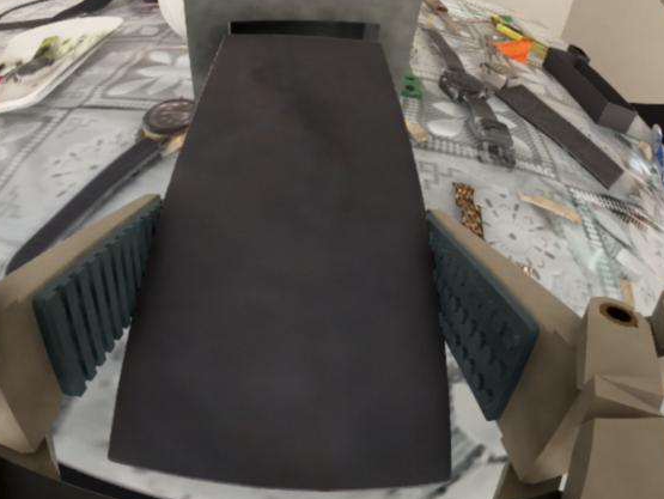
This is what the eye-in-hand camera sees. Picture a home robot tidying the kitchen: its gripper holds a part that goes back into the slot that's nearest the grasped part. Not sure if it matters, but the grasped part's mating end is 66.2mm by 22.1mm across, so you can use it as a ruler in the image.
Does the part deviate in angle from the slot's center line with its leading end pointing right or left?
right

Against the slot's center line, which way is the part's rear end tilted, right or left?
left

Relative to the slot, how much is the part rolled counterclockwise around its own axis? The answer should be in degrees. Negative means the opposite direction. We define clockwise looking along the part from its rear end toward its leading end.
1.4

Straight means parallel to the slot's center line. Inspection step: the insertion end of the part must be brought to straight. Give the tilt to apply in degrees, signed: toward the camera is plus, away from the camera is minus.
-2.2°

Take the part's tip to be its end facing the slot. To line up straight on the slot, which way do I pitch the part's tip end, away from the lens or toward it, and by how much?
Away from the lens, 2.2°

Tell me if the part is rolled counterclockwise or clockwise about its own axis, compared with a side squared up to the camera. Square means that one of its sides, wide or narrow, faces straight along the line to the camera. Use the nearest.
counterclockwise

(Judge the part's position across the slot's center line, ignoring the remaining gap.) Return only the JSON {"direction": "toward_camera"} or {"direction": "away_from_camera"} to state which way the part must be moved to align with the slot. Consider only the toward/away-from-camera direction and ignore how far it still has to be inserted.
{"direction": "toward_camera"}

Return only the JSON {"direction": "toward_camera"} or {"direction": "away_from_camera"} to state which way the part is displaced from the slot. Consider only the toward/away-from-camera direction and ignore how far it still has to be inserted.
{"direction": "away_from_camera"}

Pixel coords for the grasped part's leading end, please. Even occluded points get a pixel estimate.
x=302, y=57

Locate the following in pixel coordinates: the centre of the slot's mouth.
x=305, y=44

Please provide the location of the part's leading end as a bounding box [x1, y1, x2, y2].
[224, 33, 381, 83]

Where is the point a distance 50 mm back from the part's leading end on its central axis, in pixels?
x=296, y=132

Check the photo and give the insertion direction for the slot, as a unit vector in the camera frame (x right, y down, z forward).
[-0.13, -0.75, 0.65]

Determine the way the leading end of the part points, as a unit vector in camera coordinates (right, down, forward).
[0.05, -0.82, 0.57]

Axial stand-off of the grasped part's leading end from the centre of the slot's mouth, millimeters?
8 mm

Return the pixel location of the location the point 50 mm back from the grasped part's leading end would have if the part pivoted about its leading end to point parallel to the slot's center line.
x=323, y=119

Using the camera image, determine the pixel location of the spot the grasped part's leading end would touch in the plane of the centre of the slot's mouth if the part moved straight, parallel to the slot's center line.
x=299, y=50
